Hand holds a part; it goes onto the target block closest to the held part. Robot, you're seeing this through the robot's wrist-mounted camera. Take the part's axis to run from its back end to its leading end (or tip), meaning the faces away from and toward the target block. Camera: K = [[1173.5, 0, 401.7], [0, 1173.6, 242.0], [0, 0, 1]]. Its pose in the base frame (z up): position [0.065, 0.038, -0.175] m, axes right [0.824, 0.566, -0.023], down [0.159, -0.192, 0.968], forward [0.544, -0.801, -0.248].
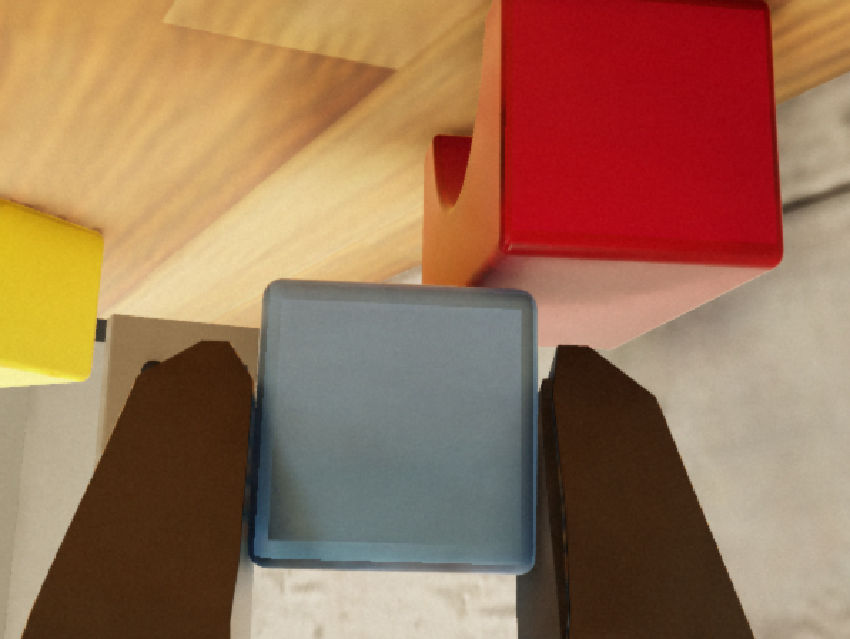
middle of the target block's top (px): [569, 313]
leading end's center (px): [385, 331]
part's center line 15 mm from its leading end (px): [381, 453]
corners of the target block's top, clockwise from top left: [499, 249], [791, 264], [616, 354], [418, 346]
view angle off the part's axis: 80°
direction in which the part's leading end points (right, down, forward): [0.03, -0.97, 0.26]
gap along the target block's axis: 2.3 mm
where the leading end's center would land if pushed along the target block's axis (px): [385, 313]
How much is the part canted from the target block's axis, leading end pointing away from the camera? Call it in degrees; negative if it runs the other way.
0
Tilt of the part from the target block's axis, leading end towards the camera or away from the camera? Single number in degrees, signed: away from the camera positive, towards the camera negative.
0
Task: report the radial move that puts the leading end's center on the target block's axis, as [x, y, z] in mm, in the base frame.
[16.9, 15.5, 0.0]
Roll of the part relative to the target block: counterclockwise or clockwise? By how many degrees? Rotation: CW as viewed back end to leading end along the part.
3° counterclockwise
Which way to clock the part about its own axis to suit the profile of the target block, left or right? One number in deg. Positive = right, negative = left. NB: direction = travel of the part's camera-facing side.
3
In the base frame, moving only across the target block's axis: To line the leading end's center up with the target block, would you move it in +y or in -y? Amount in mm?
15.5 mm +y
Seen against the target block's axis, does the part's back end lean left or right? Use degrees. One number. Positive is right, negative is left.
0
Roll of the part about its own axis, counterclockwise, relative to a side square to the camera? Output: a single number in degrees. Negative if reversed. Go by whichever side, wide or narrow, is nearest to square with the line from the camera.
-3
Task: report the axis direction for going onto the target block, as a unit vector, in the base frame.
[0.00, 0.00, -1.00]
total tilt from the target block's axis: 1°
